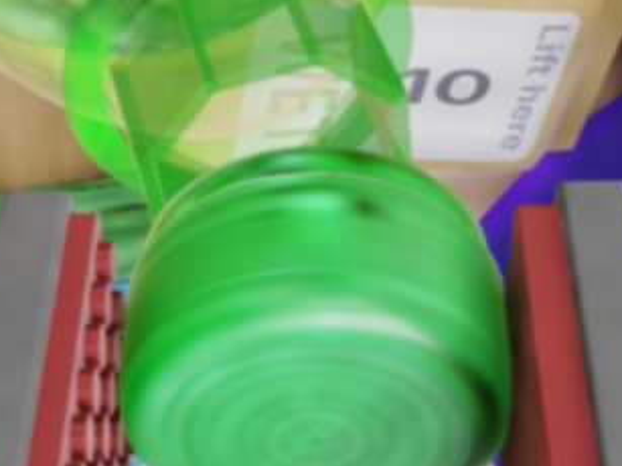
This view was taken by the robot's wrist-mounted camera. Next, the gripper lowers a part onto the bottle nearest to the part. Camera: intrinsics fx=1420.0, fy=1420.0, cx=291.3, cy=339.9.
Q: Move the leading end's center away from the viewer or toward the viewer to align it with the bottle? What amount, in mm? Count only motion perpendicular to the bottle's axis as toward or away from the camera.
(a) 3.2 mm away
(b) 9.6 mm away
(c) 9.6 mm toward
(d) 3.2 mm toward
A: d
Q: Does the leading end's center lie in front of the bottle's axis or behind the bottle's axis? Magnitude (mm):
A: Behind, 3.2 mm
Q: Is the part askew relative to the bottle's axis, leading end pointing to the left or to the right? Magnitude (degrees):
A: Right, 15°
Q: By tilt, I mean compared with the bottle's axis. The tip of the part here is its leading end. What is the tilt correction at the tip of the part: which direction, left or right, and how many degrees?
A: Left, 15°
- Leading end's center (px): (315, 271)
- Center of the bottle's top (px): (280, 171)
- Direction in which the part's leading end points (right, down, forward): [0.01, -0.76, 0.64]
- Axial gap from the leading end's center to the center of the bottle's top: 9.0 mm
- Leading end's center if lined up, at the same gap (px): (309, 245)
